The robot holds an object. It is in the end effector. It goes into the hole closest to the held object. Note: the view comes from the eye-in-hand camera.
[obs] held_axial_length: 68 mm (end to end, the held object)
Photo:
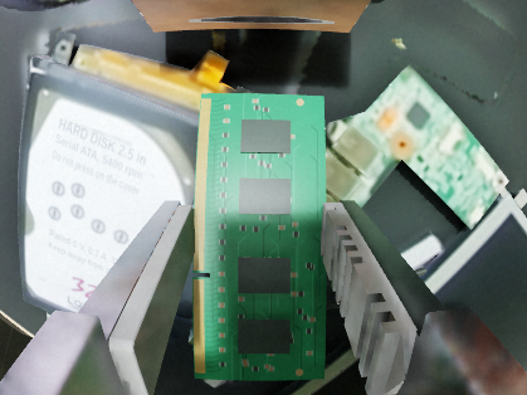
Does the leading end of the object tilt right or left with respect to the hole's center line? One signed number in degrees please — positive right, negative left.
1.0

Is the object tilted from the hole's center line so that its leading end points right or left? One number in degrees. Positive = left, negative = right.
-1.0

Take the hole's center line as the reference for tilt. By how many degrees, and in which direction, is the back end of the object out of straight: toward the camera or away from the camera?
11.8°, toward the camera
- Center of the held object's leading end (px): (262, 94)
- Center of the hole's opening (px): (261, 19)
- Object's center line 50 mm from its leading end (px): (259, 307)
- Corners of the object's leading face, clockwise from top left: (201, 93), (323, 96), (323, 97), (201, 94)
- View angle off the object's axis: 65.7°
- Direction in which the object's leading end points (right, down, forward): [0.01, -0.99, 0.16]
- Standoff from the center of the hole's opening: 19.9 mm
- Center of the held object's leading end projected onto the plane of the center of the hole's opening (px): (263, 20)
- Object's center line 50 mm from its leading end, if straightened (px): (262, 296)
